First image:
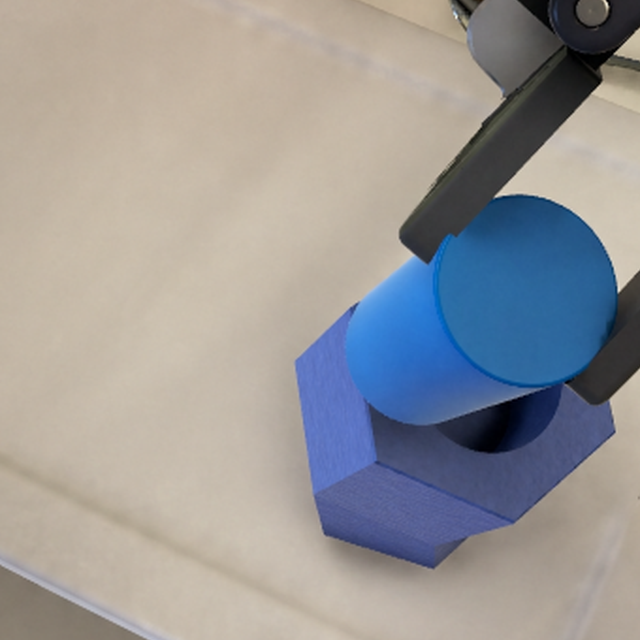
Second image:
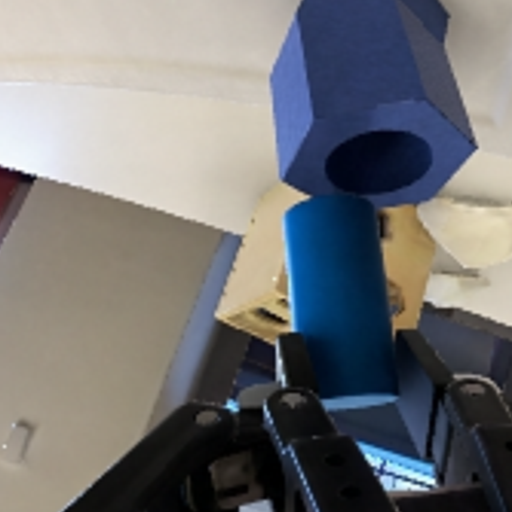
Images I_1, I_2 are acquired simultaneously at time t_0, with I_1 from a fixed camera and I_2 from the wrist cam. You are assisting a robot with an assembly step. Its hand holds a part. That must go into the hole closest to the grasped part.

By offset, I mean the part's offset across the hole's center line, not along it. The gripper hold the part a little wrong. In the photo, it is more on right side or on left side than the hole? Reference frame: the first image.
Left side
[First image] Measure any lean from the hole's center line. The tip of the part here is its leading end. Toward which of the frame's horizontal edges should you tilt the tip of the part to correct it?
Toward the bottom edge
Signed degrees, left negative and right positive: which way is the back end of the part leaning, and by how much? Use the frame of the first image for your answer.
-3°
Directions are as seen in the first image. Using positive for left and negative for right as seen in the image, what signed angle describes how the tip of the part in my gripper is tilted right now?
-3°
